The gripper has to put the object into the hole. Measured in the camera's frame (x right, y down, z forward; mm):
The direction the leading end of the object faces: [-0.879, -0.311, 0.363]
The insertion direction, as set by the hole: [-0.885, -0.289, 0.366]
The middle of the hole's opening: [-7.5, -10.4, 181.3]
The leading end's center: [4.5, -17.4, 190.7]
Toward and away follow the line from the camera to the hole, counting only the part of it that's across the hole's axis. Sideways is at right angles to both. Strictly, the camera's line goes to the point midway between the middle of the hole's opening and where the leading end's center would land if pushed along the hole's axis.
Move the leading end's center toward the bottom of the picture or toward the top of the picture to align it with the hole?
Down
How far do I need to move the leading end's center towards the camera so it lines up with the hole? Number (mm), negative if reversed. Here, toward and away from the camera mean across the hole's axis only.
12.9
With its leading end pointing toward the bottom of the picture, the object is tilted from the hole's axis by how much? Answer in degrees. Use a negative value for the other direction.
-1
